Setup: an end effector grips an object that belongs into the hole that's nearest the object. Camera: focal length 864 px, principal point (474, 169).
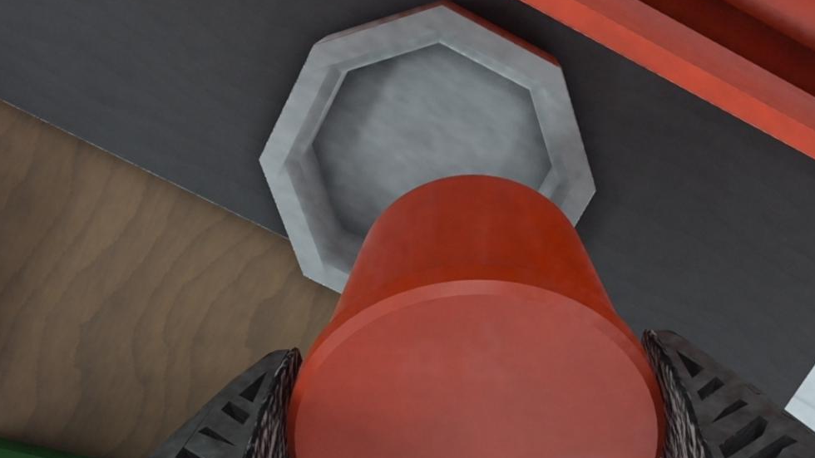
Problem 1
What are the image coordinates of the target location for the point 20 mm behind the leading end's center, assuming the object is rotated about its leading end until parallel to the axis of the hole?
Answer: (471, 340)
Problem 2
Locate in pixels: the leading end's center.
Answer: (472, 276)
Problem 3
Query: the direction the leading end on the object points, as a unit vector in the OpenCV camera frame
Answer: [-0.02, -0.42, 0.91]
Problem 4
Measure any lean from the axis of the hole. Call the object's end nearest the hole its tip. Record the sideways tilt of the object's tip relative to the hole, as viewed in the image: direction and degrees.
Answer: Left, 2.1°
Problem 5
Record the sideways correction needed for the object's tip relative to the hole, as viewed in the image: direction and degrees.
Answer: Right, 2.1°
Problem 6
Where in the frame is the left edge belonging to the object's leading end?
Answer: (357, 267)
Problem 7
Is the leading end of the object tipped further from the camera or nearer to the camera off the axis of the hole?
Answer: Nearer
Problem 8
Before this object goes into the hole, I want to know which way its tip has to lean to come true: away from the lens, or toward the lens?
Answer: Away from the lens
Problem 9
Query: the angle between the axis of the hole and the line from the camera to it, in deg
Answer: 15.7 deg
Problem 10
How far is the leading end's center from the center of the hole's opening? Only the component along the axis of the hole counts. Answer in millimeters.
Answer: 30.2 mm
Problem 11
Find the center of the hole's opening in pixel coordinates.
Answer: (427, 174)
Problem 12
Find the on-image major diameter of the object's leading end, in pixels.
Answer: 229 px
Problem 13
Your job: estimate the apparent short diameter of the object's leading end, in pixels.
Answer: 196 px
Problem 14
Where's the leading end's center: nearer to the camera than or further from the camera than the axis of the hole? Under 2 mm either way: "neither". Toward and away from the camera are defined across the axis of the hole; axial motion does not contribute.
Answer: Further
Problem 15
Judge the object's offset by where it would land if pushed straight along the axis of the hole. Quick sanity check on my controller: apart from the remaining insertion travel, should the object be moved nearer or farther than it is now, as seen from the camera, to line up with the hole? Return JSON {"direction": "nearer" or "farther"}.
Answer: {"direction": "nearer"}
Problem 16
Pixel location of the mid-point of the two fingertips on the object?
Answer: (472, 347)
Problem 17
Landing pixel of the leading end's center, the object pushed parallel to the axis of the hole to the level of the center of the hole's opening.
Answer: (473, 211)
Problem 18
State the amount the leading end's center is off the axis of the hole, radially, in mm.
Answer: 10.3 mm
